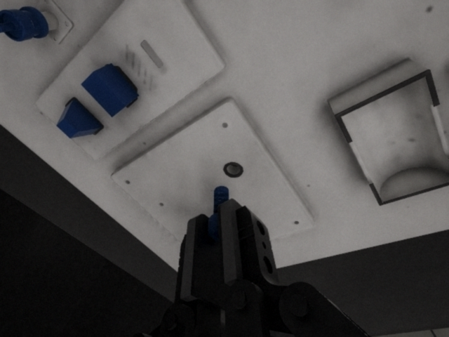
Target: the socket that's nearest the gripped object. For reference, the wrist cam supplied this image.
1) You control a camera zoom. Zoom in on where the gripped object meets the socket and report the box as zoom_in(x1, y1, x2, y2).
zoom_in(180, 110, 290, 220)
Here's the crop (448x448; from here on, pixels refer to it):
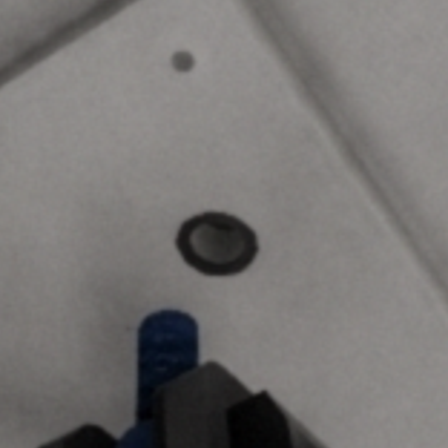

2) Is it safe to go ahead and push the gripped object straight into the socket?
Not yet. Tilt the gripped object's back end 11° left, pivoting on its leading end. Shift the gripped object 4 mm right and 7 mm away from the camera. Then guide it straight in.

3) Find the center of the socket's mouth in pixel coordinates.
(216,244)

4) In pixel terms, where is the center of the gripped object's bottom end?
(168,328)

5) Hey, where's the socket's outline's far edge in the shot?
(211,266)

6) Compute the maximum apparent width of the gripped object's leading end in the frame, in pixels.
60 px

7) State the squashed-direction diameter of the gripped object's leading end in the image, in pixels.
42 px

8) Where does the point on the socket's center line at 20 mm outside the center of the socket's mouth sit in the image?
(196,327)

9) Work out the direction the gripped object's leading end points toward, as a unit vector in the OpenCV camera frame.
[-0.01, -0.64, 0.77]

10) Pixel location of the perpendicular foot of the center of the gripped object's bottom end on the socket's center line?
(186,372)

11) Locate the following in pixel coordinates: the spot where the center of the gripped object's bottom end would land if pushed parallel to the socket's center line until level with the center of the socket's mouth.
(202,204)

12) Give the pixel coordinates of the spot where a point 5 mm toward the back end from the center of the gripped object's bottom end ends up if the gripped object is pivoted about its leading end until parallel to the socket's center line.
(161,354)
